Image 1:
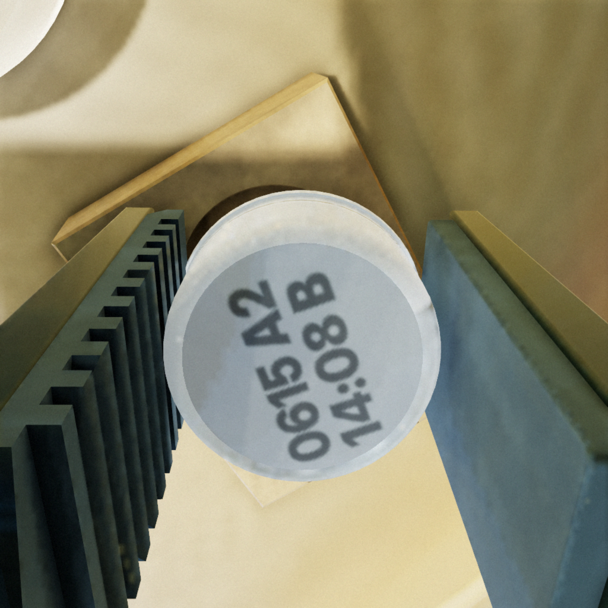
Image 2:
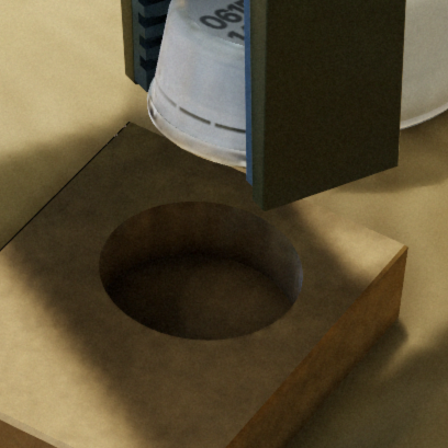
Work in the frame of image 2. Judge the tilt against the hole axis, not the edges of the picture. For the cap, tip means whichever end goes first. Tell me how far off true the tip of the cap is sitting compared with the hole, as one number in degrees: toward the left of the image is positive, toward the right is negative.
3°
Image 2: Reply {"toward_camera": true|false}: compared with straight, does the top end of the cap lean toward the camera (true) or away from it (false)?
{"toward_camera": false}
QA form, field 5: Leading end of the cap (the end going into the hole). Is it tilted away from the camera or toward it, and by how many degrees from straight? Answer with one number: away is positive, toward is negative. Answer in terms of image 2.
-12°
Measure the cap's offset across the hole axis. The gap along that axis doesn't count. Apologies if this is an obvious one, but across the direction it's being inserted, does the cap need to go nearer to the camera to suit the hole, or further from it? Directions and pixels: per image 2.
nearer
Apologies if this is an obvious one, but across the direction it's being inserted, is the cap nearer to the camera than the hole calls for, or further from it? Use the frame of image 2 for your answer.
further
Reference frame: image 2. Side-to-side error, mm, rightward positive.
5.2 mm
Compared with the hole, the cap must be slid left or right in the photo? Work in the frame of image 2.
Left
